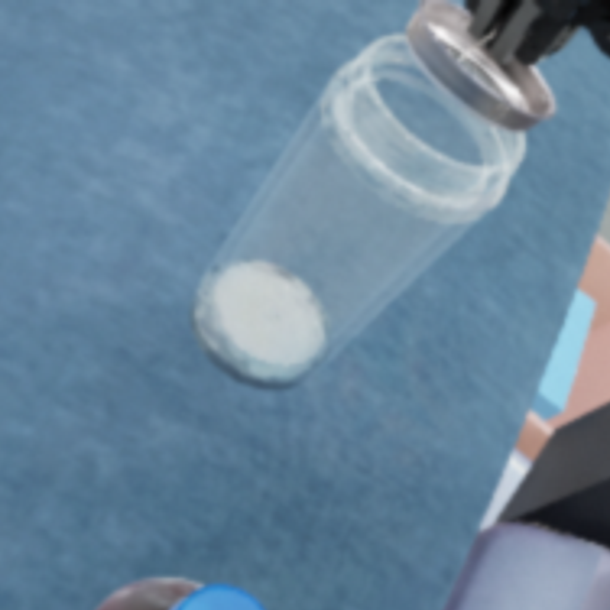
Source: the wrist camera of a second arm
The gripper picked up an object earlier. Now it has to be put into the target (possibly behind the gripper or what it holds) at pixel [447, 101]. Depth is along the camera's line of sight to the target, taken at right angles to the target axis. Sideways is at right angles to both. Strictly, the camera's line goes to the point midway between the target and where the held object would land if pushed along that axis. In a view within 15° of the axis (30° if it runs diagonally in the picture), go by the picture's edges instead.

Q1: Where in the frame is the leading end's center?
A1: (462, 82)
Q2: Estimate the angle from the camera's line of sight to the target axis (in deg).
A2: 51
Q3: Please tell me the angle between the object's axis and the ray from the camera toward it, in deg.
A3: 67
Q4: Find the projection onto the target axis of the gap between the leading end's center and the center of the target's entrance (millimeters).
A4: 9.1
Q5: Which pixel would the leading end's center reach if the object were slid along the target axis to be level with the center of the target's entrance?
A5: (450, 97)
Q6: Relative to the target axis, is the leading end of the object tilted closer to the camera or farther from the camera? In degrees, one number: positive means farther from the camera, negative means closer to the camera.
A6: -15
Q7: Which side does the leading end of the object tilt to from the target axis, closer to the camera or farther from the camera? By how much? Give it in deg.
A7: 15 deg closer
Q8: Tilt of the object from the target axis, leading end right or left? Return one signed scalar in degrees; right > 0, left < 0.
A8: -3
